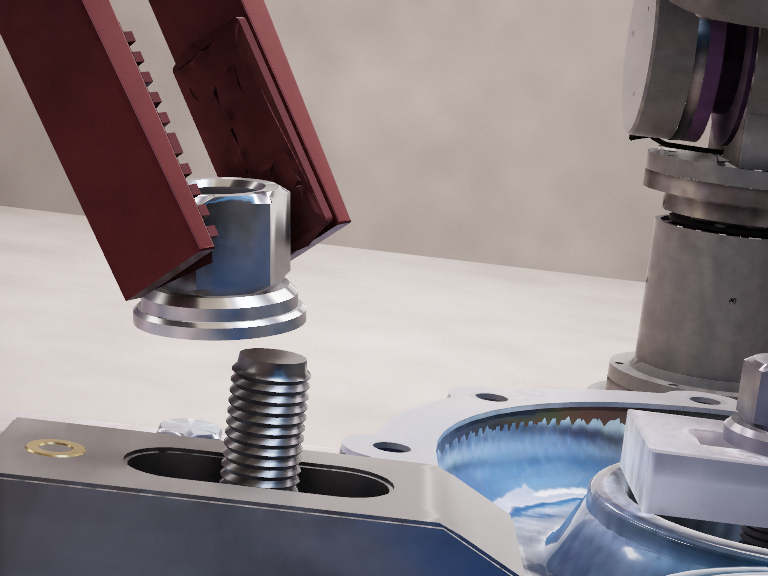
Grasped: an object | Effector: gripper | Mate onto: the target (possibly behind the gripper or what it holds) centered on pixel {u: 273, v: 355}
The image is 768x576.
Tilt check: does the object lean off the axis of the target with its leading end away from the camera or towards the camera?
away
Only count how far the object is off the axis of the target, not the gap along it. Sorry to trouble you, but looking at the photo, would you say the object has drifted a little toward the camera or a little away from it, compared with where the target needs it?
away
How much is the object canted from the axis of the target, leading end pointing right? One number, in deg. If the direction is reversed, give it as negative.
7
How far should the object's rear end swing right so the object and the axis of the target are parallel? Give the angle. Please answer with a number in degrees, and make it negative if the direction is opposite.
7
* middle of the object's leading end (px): [220, 319]
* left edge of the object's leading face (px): [133, 320]
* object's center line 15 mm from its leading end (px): [219, 240]
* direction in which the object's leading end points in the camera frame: [-0.01, 0.98, 0.21]
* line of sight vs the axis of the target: 78°
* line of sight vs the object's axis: 77°
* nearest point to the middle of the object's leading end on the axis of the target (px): [276, 330]
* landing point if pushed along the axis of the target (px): [217, 344]
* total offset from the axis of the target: 11.4 mm
